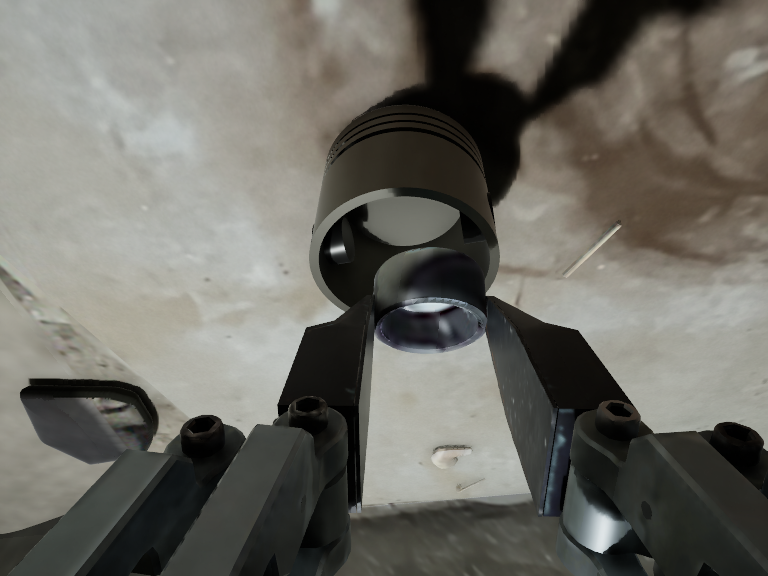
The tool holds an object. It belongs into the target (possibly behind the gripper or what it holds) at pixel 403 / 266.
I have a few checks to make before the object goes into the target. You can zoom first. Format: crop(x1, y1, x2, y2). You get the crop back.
crop(230, 0, 620, 390)
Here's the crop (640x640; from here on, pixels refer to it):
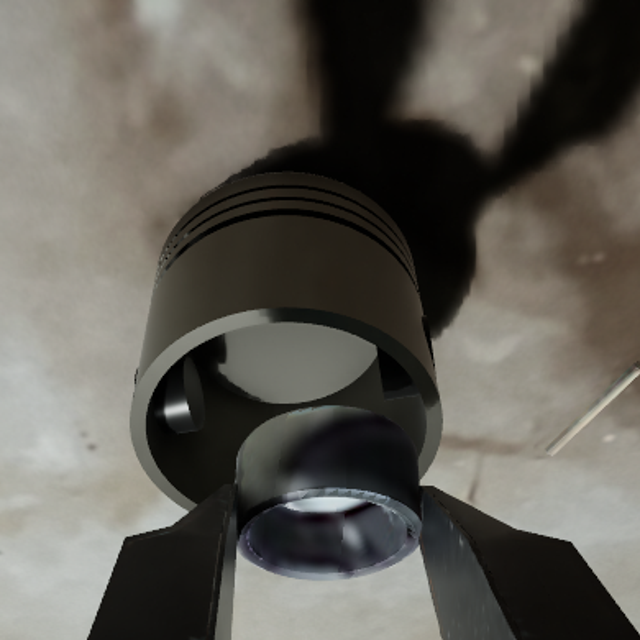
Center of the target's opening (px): (285, 436)
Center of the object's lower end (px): (326, 458)
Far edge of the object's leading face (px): (325, 504)
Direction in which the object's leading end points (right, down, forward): [0.01, -0.84, 0.54]
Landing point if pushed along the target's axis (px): (321, 375)
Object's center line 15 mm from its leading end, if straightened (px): (329, 527)
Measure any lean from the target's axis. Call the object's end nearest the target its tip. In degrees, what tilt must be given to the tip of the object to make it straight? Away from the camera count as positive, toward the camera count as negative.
+11.0°
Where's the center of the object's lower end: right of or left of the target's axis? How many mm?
Right, 7.3 mm
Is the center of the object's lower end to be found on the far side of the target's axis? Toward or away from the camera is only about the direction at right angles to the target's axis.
No
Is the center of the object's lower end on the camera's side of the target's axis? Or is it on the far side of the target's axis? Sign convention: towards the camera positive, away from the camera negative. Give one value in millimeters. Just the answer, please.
15.2
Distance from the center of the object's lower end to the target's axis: 16.8 mm
